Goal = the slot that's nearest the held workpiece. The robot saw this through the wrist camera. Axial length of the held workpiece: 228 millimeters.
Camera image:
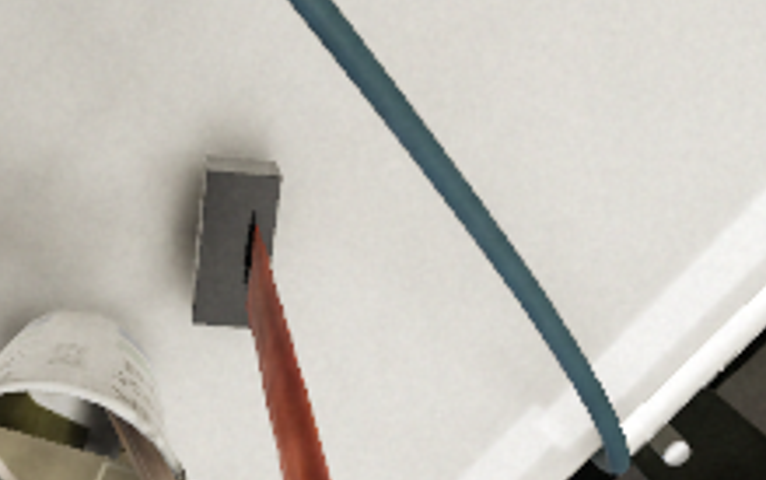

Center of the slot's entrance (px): (250, 251)
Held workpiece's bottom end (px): (251, 265)
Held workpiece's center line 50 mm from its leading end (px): (263, 311)
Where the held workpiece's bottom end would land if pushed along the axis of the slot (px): (247, 247)

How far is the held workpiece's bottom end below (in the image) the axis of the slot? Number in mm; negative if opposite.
-1.3
